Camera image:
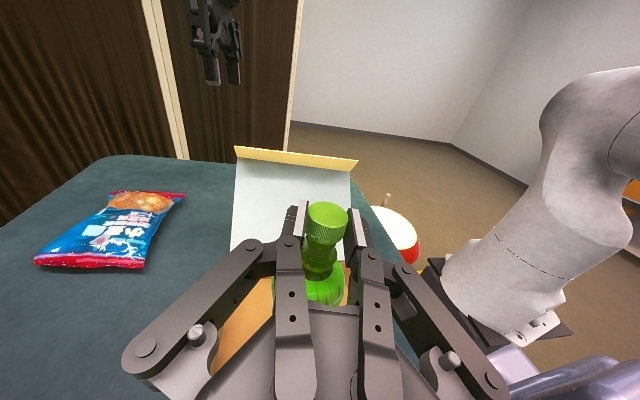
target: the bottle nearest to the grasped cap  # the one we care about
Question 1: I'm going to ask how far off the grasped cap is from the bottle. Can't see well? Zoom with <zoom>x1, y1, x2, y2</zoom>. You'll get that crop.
<zoom>280, 200, 380, 300</zoom>
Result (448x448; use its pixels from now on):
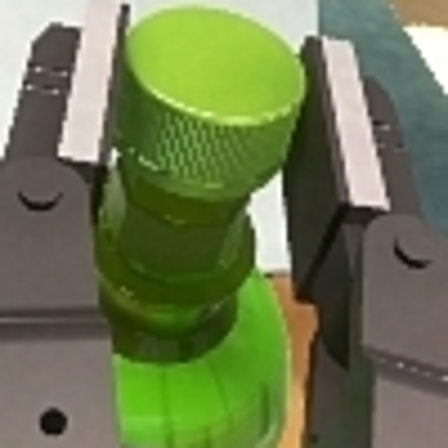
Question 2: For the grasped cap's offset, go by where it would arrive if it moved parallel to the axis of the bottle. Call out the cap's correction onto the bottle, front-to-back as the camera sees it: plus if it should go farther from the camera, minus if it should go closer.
+2 mm
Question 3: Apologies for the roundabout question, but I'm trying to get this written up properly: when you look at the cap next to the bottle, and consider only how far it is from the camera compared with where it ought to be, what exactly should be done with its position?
Move it farther from the camera
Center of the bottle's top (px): (184, 176)
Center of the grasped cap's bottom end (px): (196, 131)
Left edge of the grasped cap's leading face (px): (109, 106)
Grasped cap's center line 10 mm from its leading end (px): (208, 85)
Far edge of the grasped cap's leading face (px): (212, 78)
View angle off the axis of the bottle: 44.5 deg
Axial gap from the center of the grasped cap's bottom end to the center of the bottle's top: 13 mm
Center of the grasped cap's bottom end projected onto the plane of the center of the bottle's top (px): (181, 183)
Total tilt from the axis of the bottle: 1.5 deg
